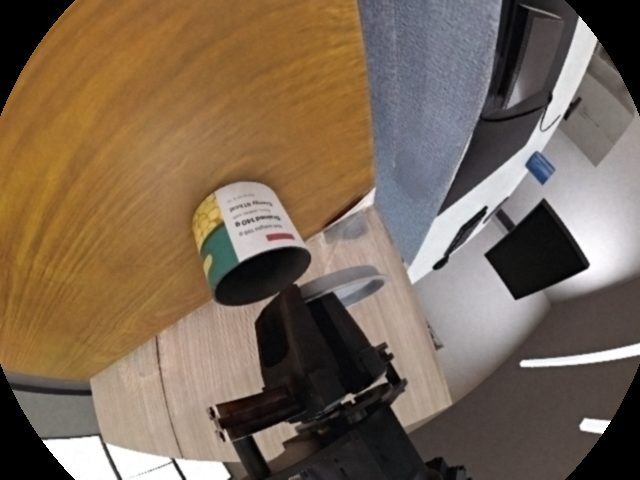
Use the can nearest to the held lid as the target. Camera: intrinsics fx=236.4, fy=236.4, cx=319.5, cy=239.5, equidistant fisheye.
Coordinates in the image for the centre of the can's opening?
(263, 280)
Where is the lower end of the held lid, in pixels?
(328, 290)
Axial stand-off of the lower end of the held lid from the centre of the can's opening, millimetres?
24.9 mm
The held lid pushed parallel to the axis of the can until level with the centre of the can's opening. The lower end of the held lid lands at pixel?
(307, 255)
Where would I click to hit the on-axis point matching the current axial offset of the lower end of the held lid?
(281, 316)
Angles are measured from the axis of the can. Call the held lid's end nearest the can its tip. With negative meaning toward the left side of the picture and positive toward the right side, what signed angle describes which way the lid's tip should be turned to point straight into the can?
-10°
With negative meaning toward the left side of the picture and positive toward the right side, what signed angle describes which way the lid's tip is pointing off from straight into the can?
+10°
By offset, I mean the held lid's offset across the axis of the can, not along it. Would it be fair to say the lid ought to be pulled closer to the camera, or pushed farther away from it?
pushed
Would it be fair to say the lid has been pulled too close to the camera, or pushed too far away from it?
pulled
